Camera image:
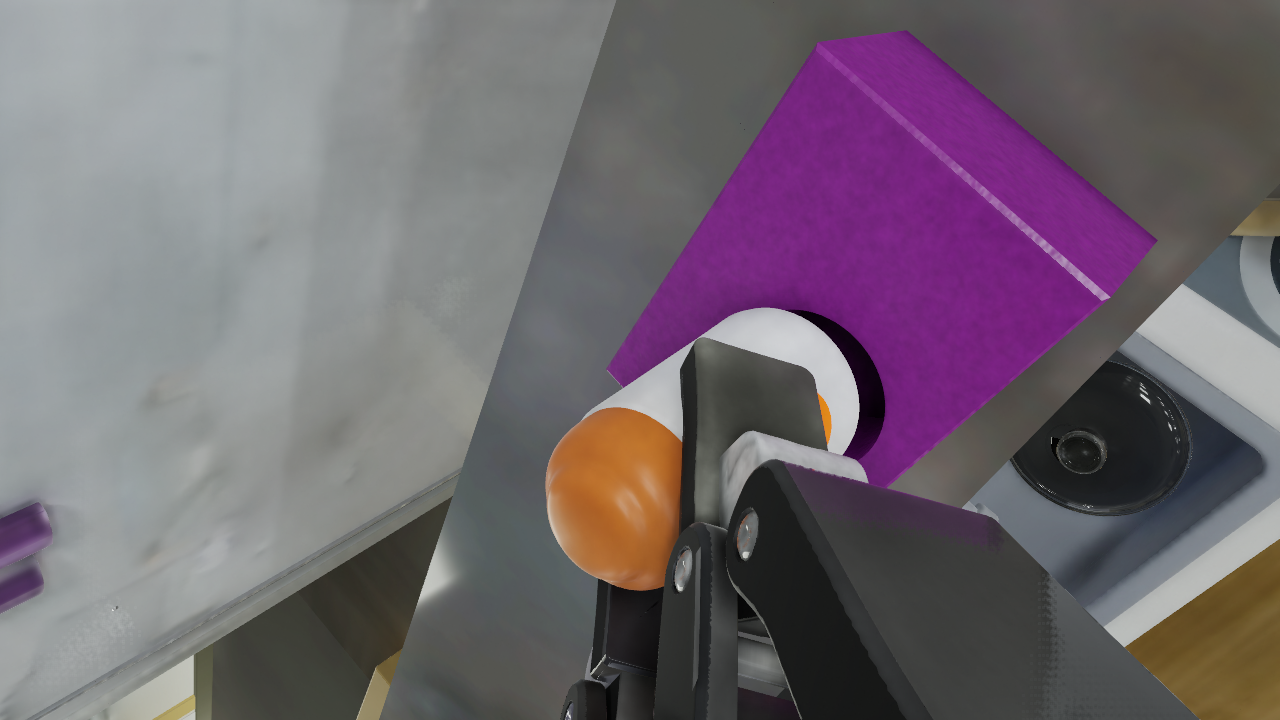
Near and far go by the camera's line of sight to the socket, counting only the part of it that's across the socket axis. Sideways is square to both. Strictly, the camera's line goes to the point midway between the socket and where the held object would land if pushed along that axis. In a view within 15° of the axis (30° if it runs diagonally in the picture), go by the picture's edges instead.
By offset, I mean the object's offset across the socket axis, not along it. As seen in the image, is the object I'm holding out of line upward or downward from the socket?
upward

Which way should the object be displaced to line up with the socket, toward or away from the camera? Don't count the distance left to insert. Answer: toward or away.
away
